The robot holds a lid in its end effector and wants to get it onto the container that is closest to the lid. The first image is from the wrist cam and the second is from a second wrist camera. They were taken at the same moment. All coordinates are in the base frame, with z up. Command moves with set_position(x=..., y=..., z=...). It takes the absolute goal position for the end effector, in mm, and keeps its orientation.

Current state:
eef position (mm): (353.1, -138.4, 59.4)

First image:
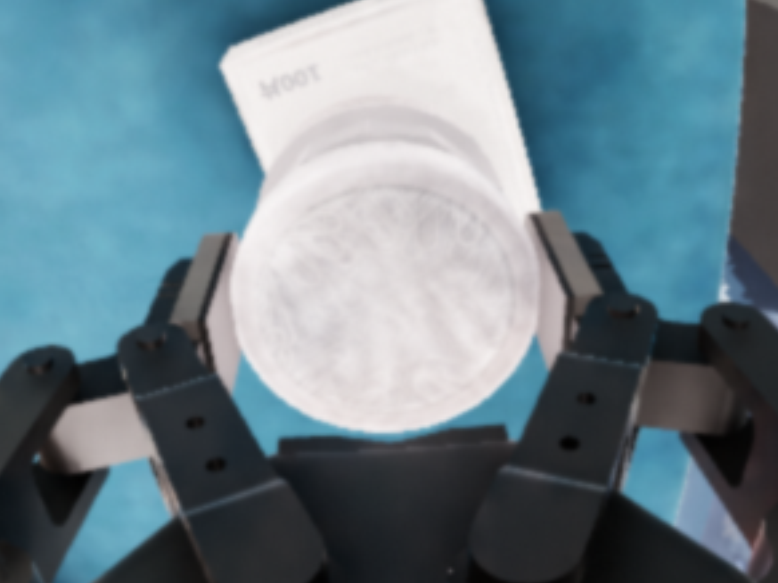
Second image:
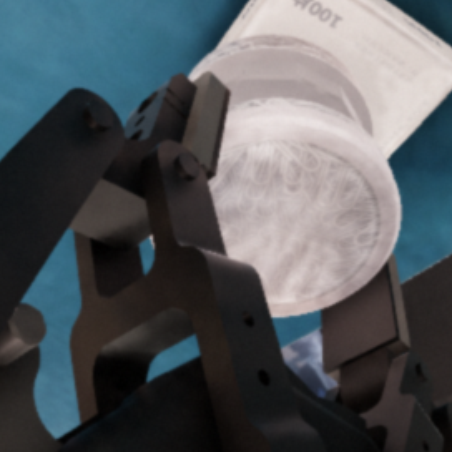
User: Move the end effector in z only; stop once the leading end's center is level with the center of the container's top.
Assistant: set_position(x=353.1, y=-138.4, z=33.9)
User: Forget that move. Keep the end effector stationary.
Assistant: set_position(x=353.1, y=-138.4, z=59.4)
